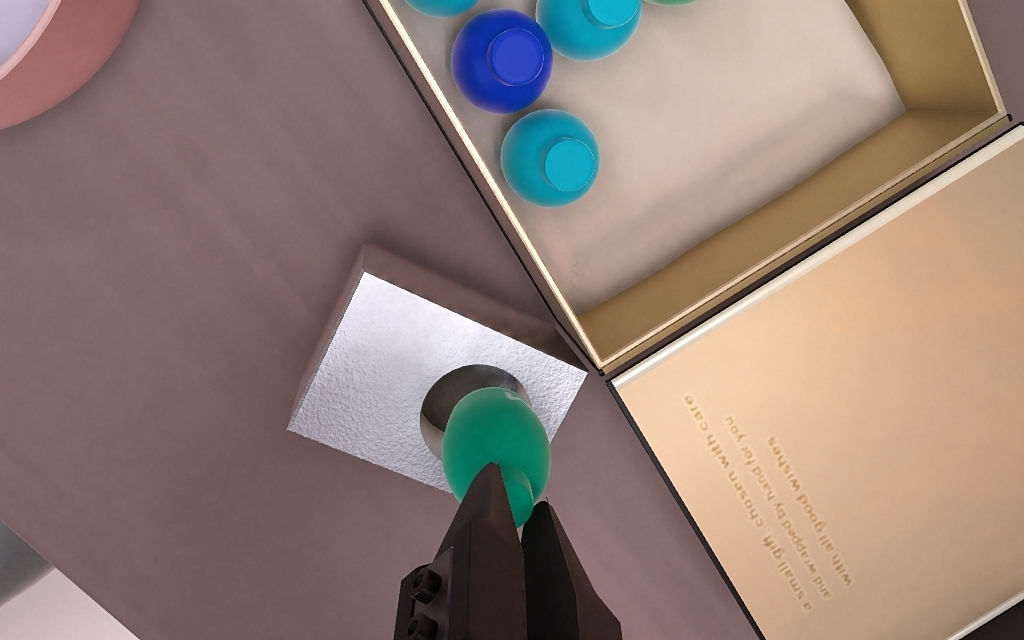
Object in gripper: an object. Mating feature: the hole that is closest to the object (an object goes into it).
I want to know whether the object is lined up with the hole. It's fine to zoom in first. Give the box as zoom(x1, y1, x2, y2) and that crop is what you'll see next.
zoom(340, 320, 570, 550)
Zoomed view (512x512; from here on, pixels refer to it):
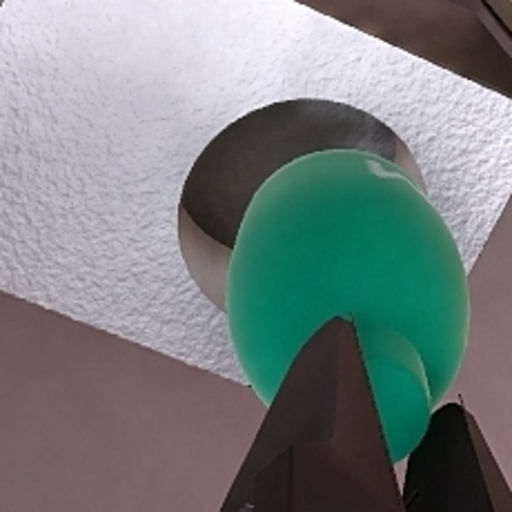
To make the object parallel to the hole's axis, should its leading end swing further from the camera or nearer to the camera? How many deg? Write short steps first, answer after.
Leading end at (337, 234)
20 mm back along its center line: (350, 314)
If it were straight, that would be at (361, 301)
The difference has a component of 9.3 px further from the camera
At about 8.34 px/mm, that's 9.3 / 8.34 = 1.1 mm
Its tail end leans asin(1.1 / 20) = 3° that way, so its leading end points nearer to the camera
So: Further, 3°
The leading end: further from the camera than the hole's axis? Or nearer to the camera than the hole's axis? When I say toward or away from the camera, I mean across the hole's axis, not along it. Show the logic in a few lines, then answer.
Leading end at (337, 234), hole at (304, 219)
Gap along the axis ≈ 2.3 mm
Pushed straight in, it lands at (335, 226)
Its miss has a component of 17.2 px further from the camera
Scale that way ≈ 7.67 px/mm
Offset = 17.2 / 7.67 = 2.2 mm
So: Further
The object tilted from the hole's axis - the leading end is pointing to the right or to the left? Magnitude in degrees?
Right, 5°
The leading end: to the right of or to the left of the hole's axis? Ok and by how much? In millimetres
Right, 3.3 mm
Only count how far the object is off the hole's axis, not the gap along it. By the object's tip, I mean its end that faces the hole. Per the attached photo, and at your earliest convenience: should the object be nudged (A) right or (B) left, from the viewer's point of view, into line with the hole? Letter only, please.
B
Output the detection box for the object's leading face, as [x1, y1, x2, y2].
[240, 145, 433, 320]
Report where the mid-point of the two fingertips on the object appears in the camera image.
(377, 363)
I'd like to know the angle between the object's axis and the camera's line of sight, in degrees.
26°
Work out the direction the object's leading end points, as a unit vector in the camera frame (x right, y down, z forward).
[-0.09, -0.32, 0.94]
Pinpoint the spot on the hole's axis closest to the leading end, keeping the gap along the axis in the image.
(306, 226)
